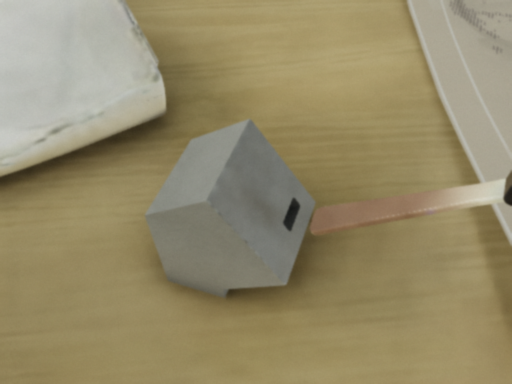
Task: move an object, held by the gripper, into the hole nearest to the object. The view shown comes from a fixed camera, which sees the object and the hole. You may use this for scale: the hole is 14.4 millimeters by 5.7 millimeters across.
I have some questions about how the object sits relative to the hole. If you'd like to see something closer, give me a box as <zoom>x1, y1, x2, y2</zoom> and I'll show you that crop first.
<zoom>270, 130, 470, 330</zoom>
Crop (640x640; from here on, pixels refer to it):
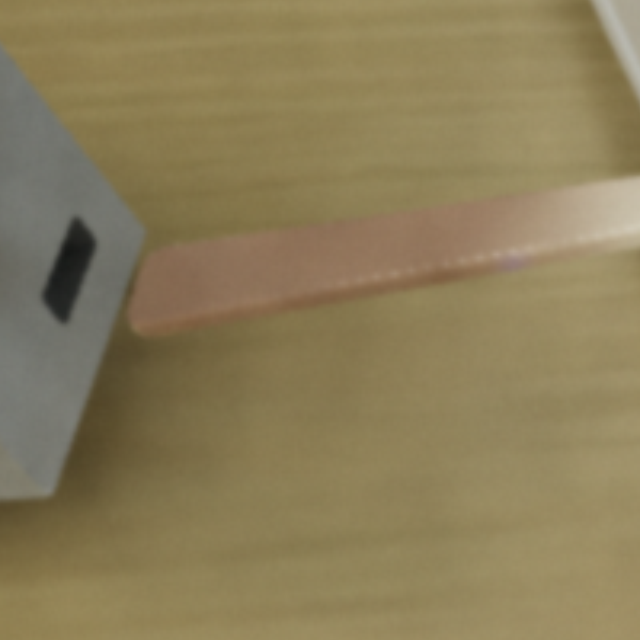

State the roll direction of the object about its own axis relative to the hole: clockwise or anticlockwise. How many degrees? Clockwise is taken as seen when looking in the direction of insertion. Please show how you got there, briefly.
Across its leading end, its midline runs from (126, 332) to (149, 258)
Matched to the hole, that would run from (125, 331) to (150, 259)
So it's rolled about 2° anticlockwise
So: 2° anticlockwise

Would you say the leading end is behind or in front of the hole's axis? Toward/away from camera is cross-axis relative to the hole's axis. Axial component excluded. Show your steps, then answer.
Leading end at (138, 294), hole at (70, 269)
Gap along the axis ≈ 14.7 mm
Pushed straight in, it lands at (39, 310)
Its miss has a component of 37.7 px toward the viewer
Scale that way ≈ 4.83 px/mm
Offset = 37.7 / 4.83 = 7.8 mm
So: In front

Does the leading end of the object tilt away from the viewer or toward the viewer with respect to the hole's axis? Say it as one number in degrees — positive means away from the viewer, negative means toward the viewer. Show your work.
If it were straight, the object would be seen about 56° from end-on
It's seen about 56° from end-on
Its rear end leans 56 - 56 = 0°
So: 0

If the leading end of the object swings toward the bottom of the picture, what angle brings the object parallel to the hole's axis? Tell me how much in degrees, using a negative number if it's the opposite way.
0

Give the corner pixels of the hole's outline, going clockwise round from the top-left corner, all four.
(74, 212), (98, 241), (65, 328), (40, 299)

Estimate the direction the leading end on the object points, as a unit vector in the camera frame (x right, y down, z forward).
[-0.75, 0.18, 0.64]

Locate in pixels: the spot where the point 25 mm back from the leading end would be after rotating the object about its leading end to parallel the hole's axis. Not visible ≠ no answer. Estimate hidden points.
(332, 263)
